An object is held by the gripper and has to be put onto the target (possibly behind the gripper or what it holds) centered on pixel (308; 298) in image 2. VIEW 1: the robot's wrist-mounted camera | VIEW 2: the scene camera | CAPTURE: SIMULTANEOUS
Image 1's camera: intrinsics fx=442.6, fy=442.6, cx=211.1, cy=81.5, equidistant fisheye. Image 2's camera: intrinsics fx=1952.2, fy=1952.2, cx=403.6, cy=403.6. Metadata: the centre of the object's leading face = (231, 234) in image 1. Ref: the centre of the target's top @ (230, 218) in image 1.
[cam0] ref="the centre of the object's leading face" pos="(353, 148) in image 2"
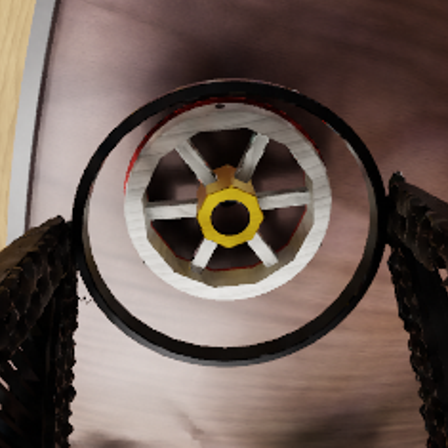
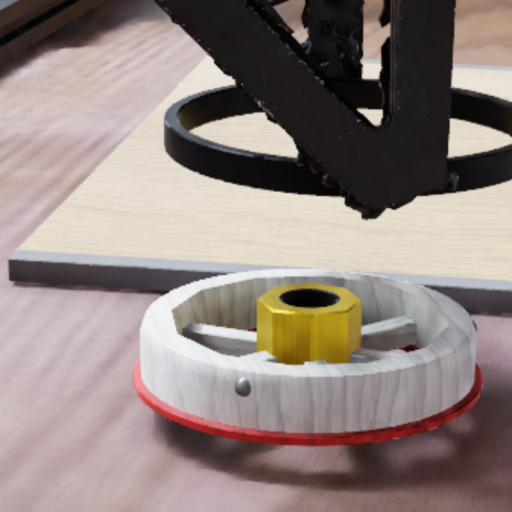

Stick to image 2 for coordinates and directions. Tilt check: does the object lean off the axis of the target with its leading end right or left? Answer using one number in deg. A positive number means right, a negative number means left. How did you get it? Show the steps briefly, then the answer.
Leading end at (353, 148)
10 mm back along its center line: (354, 96)
If it were straight, that would be at (354, 96)
The difference has a component of 0.1 px left
At about 5.27 px/mm, that's 0.1 / 5.27 = 0.0 mm
Its rear end leans asin(0.0 / 10) = 0° that way
Answer: 0
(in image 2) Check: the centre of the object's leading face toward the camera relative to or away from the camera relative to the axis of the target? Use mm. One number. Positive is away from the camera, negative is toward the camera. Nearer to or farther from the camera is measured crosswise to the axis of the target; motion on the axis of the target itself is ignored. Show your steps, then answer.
Image 2: leading end at (353, 148), target at (308, 298)
Image 1: leading end at (231, 234), target at (230, 218)
Let g be the gap along the axis, d the offset away from image 2's camera, and s the offset to the right in image 2
s ≈ 8.0 mm
In image 2 it looks 28.9 mm out along the axis: 0.95 g + 0.32 d = 28.9
In image 1 it looks -0.4 mm across the axis (right is positive): -0.97 d + 0.23 s = -0.4
Solving: g = 29.6 mm, d = 2.3 mm
Answer: 2.3
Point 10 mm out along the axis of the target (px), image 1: (232, 232)
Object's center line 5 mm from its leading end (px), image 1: (232, 243)
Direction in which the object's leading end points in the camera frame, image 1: [-0.02, -0.08, 1.00]
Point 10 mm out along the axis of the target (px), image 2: (309, 249)
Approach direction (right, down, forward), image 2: [-0.03, 0.93, 0.36]
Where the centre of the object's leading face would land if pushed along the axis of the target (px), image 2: (349, 295)
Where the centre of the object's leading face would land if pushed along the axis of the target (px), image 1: (224, 193)
